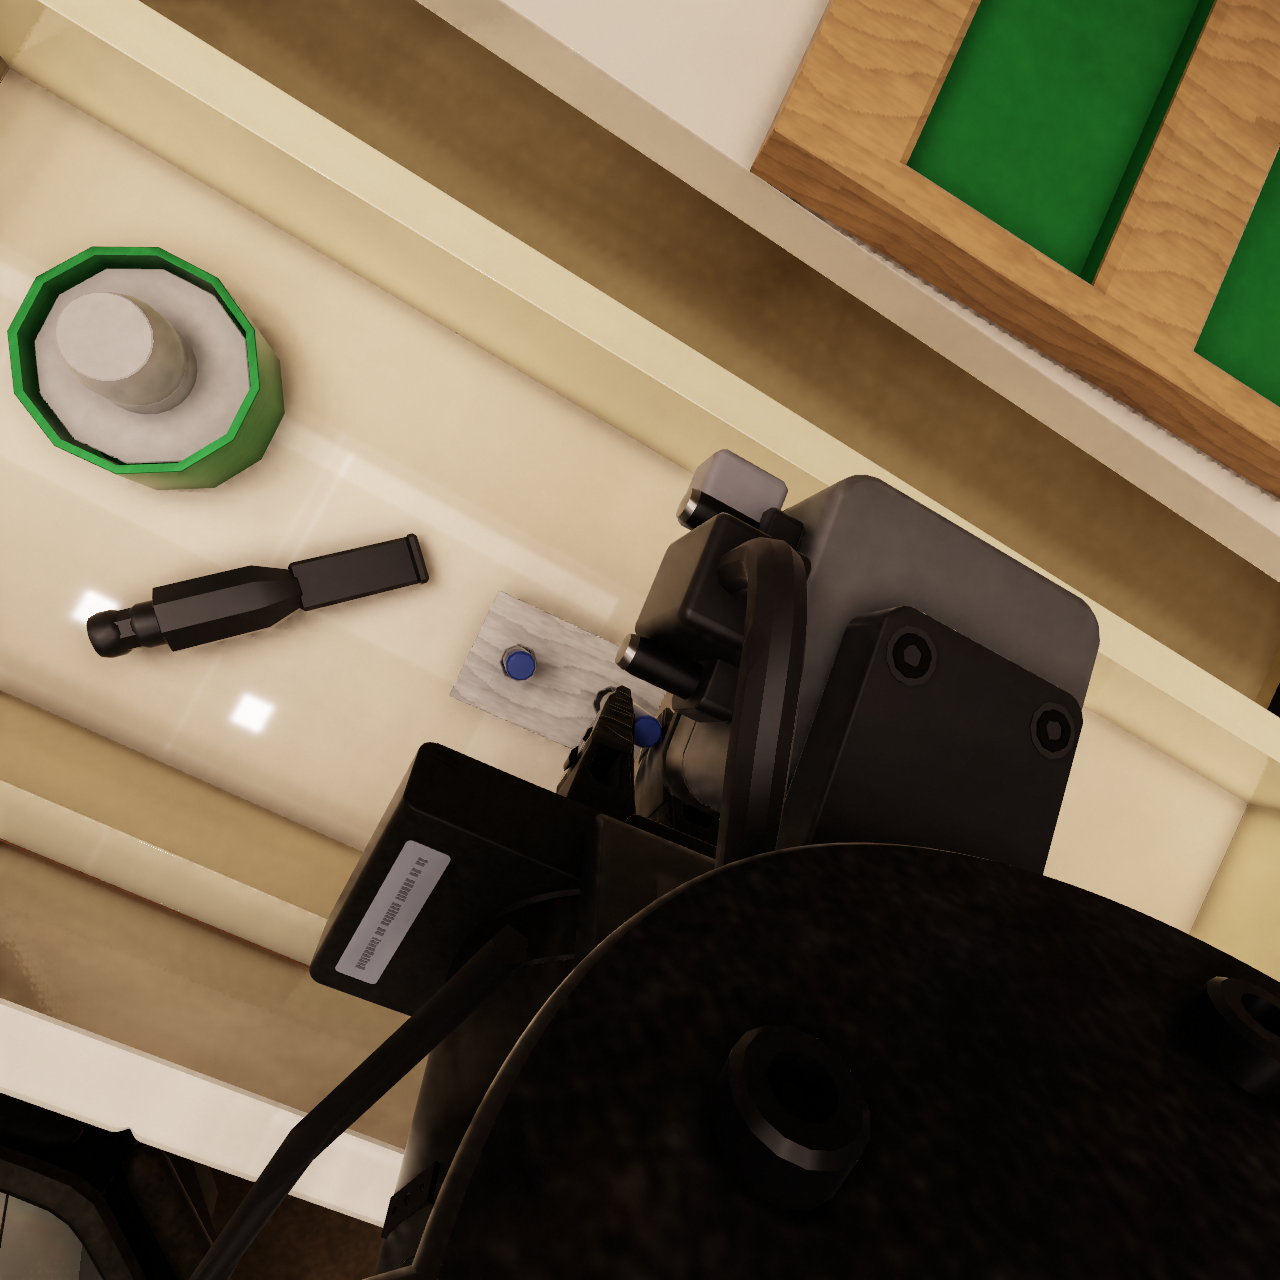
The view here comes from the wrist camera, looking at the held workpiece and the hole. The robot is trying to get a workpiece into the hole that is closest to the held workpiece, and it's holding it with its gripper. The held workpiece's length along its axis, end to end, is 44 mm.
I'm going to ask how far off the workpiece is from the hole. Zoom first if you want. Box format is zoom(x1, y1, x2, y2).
zoom(560, 660, 660, 760)
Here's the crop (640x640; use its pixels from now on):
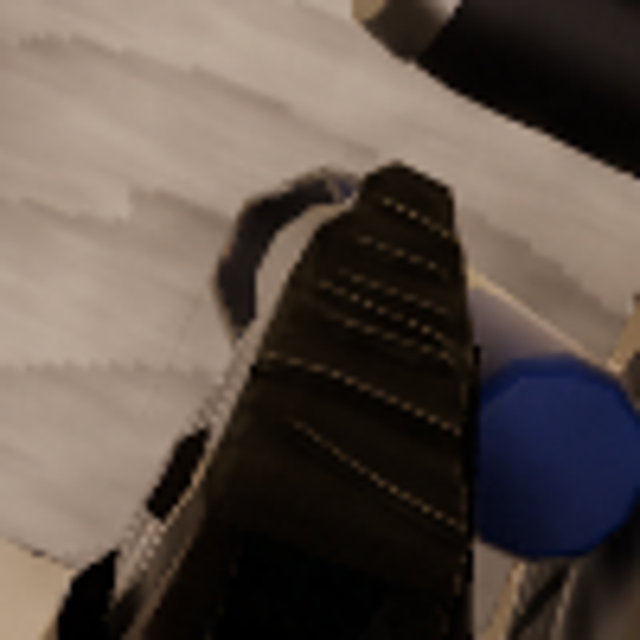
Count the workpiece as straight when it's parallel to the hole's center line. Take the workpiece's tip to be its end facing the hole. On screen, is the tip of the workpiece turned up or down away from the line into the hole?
up
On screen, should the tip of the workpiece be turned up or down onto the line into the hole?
down
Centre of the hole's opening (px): [325, 283]
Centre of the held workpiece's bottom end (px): [343, 290]
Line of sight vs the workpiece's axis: 15 degrees
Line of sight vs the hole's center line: 11 degrees
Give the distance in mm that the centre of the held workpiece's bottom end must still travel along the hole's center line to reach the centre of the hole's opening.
Can't tell exactly when looking along the axis: probably 0 to 15 mm. A look from the side would settle it.
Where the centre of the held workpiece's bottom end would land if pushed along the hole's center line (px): [333, 283]
